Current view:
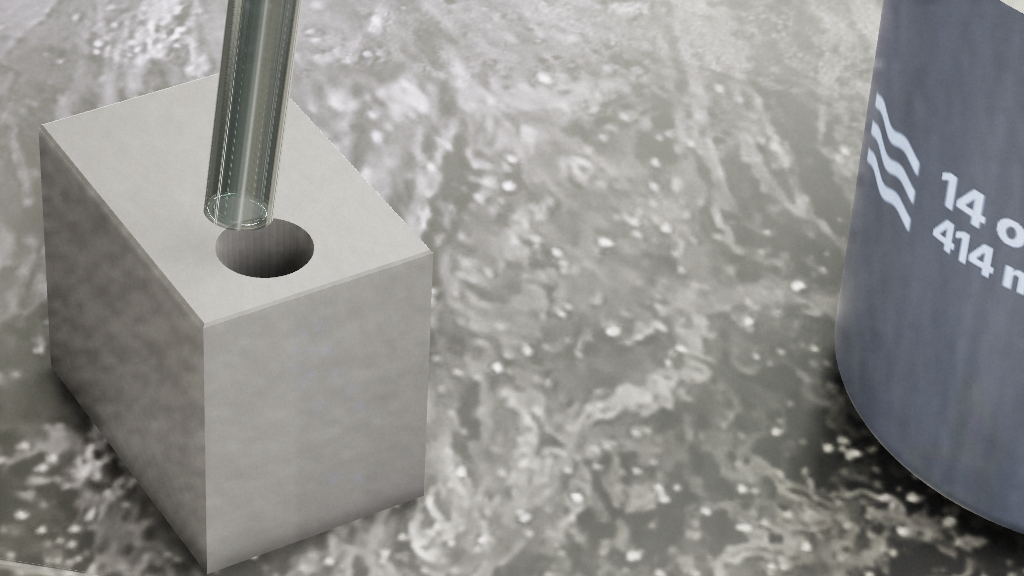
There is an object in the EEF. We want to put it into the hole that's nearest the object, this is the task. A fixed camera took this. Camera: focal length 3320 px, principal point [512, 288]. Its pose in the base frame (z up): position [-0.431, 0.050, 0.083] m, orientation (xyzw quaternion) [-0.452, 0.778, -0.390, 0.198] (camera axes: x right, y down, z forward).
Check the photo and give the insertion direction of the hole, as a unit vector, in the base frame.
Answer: [0.00, 0.00, -1.00]
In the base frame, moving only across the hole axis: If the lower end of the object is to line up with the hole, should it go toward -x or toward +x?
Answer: -x
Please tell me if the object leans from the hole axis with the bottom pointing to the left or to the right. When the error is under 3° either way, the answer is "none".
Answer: left
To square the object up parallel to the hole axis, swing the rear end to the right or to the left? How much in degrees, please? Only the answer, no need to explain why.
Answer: left, 6°
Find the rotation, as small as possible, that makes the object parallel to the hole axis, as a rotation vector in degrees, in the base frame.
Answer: [-8, -2, 0]
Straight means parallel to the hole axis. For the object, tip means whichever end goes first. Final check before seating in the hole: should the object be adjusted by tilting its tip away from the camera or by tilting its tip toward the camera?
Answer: It should be adjusted by tilting its tip 5° away from the camera.
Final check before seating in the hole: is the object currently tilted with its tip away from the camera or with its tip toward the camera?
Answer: It is tilted with its tip 5° toward the camera.
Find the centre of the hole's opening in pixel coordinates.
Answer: [264, 247]
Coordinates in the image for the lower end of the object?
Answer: [238, 212]
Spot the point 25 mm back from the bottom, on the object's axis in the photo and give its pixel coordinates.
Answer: [257, 60]
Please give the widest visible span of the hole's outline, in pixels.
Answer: 99 px
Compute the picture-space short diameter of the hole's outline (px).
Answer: 60 px
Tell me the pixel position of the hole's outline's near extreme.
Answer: [264, 278]
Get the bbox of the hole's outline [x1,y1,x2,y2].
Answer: [215, 217, 314, 277]
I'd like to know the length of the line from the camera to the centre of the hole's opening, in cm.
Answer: 48.2 cm
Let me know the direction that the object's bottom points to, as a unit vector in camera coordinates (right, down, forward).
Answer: [-0.15, 0.83, 0.53]
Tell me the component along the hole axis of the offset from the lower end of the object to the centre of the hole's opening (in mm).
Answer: 6.4 mm
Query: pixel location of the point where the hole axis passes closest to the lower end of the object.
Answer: [264, 212]
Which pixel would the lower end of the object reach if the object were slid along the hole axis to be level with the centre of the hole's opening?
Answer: [238, 247]
